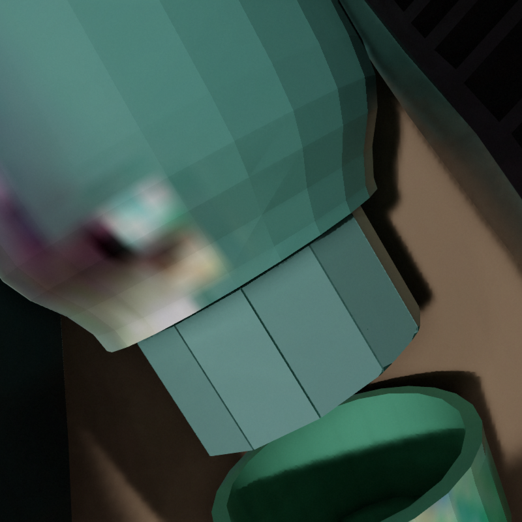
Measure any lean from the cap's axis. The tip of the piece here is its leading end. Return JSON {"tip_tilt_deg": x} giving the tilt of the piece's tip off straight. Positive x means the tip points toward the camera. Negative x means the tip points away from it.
{"tip_tilt_deg": 4}

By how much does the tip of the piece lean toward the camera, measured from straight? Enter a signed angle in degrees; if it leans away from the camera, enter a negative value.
4°

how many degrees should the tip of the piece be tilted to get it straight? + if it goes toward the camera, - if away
-4°

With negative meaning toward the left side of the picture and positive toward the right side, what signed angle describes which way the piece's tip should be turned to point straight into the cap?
-9°

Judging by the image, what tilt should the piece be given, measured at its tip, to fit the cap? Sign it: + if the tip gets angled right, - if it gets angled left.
-9°

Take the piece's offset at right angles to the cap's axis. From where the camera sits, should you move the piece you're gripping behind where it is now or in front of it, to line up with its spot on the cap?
Behind

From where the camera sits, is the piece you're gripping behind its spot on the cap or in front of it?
In front

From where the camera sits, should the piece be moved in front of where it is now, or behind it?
behind
